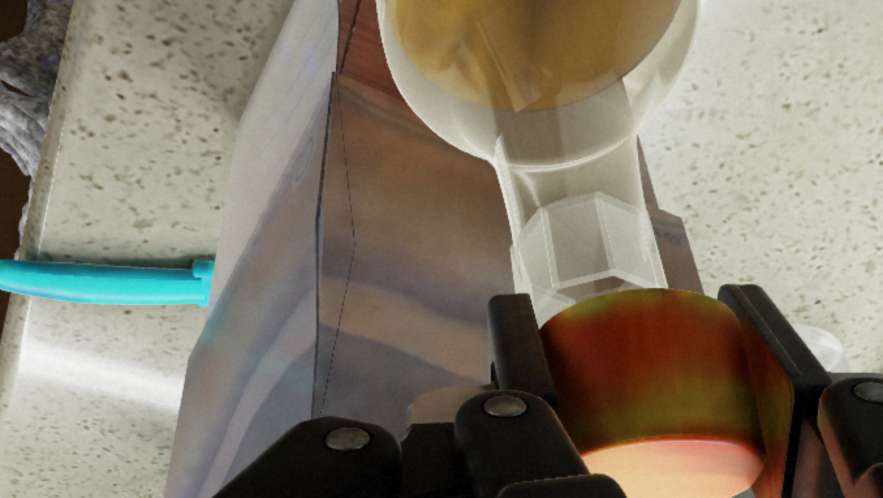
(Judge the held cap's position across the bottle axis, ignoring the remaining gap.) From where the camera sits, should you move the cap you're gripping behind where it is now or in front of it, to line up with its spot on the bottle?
Behind

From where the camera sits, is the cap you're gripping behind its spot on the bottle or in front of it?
In front

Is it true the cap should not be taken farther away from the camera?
No

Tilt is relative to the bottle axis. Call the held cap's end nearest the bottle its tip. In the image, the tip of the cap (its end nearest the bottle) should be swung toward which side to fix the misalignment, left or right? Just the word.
left

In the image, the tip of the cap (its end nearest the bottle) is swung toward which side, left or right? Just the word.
right

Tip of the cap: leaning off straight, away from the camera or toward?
Toward

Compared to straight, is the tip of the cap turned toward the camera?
Yes

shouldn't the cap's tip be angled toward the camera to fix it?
no

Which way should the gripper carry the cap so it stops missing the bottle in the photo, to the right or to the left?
It should carry it to the left.

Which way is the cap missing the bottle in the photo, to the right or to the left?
It's missing it to the right.

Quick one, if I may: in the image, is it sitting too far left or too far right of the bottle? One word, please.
right
